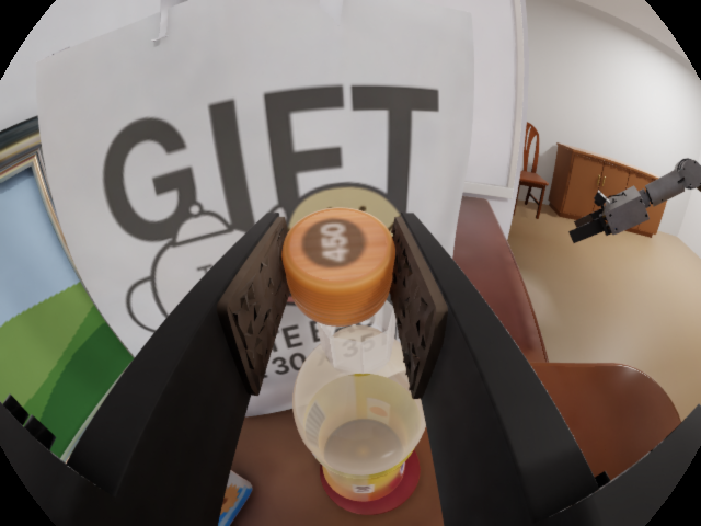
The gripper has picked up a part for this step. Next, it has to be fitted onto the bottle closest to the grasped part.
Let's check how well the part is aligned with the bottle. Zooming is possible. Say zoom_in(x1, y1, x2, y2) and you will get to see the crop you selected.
zoom_in(210, 210, 400, 400)
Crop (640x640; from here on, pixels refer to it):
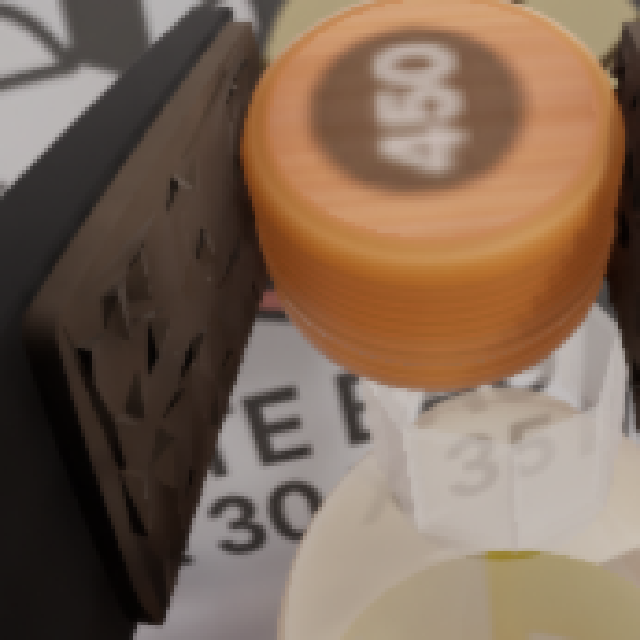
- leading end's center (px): [438, 241]
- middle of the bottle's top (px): [495, 352]
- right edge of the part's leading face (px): [604, 232]
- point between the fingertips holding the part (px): [437, 142]
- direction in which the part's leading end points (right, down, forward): [0.00, 0.63, 0.78]
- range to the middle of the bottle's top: 9.0 cm
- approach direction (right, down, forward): [0.05, 0.84, 0.54]
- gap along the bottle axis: 10.2 mm
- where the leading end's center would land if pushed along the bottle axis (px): [445, 322]
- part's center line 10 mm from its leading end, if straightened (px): [429, 150]
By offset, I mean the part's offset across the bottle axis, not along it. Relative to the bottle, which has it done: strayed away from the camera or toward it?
away
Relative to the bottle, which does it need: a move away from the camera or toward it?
toward
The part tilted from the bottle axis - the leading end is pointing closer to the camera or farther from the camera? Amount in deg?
18° farther
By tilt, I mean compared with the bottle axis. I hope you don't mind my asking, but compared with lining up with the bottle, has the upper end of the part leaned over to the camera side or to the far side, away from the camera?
Camera side
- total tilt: 18°
